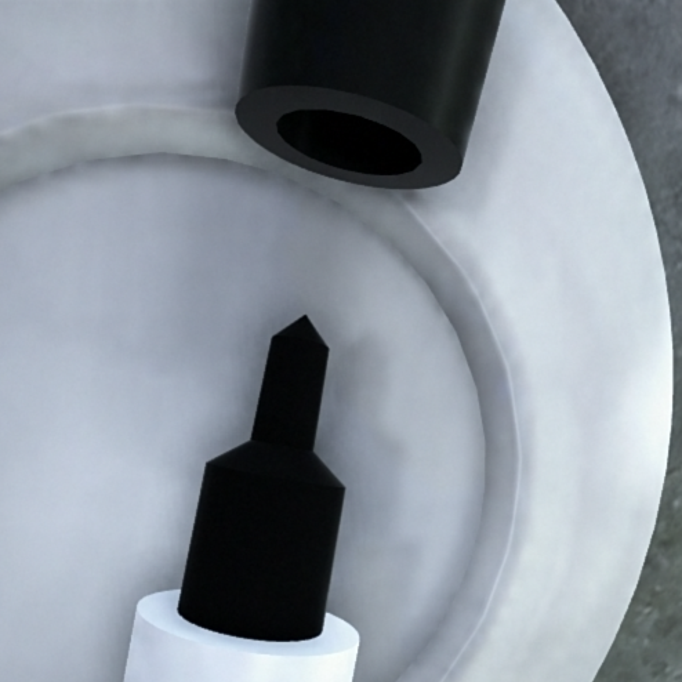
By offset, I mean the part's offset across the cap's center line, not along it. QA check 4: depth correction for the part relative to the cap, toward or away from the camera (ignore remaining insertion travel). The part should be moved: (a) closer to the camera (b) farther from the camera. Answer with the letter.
b

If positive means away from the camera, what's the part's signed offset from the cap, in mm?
-4.3 mm

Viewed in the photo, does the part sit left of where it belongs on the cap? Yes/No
Yes

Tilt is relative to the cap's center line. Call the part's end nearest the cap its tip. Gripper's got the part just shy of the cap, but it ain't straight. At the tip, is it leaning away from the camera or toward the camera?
Away

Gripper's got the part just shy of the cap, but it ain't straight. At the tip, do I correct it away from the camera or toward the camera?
Toward
